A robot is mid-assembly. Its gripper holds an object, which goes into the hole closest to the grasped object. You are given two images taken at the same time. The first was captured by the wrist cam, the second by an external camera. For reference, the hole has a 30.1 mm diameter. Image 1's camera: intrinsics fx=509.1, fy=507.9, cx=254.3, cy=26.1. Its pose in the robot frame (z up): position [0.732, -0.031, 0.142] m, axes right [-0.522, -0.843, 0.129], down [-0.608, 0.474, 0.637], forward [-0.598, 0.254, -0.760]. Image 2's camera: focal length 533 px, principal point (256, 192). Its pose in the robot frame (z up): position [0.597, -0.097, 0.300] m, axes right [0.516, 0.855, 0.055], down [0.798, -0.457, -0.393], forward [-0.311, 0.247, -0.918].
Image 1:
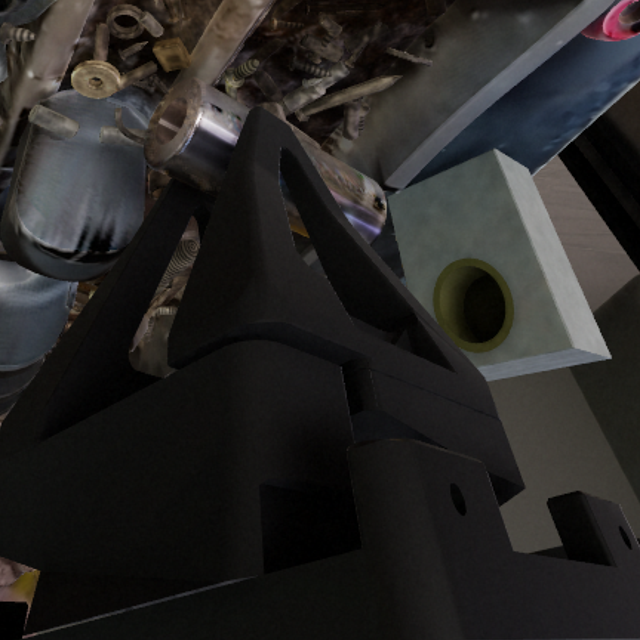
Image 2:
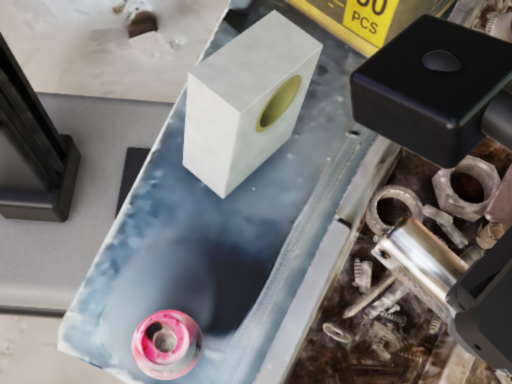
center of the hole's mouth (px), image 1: (471, 303)
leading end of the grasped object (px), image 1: (355, 214)
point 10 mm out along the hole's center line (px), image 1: (458, 299)
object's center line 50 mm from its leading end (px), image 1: (253, 164)
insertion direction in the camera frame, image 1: [0.75, 0.44, 0.49]
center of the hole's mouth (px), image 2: (278, 104)
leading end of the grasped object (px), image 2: (388, 231)
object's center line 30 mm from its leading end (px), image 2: (436, 273)
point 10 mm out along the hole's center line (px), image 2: (293, 115)
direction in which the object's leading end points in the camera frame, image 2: [-0.72, -0.67, 0.20]
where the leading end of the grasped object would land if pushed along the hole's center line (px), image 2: (261, 130)
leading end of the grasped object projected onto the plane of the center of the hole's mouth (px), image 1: (482, 263)

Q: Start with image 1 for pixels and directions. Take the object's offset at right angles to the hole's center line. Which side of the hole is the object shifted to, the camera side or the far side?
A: The camera side, 1.9 mm.

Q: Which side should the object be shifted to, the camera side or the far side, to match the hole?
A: The far side, 1.9 mm.

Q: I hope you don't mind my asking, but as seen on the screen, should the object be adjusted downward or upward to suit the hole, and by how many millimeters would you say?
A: Downward, 17.0 mm

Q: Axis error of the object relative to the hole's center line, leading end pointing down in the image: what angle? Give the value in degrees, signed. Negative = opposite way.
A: 3

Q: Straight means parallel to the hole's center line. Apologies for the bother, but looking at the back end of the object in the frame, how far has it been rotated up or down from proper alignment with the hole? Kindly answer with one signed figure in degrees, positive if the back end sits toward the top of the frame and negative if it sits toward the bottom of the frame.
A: +3°
